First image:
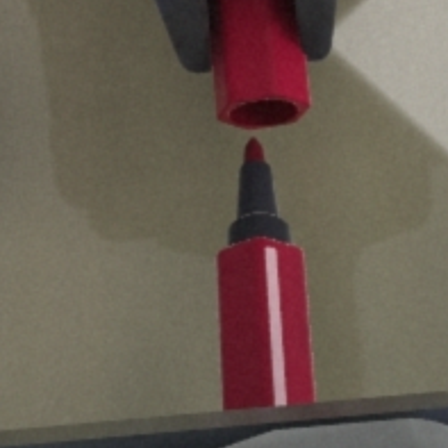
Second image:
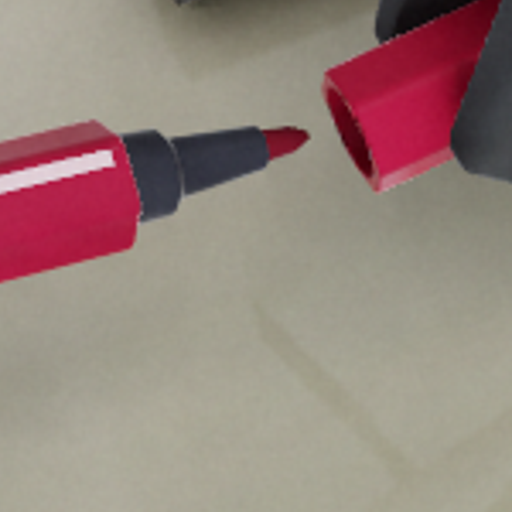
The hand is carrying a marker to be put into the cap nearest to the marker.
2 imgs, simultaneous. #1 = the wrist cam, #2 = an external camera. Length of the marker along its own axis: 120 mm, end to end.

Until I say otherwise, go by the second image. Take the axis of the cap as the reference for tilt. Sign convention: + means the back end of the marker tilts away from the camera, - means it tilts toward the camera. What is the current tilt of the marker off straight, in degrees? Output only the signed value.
-12.3
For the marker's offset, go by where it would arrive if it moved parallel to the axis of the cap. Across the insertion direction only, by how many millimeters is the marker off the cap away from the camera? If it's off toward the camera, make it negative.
+1 mm
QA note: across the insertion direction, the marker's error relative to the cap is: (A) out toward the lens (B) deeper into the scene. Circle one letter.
B
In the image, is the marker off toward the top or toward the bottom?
Top
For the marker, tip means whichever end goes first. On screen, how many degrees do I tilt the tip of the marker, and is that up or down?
9.9°, up
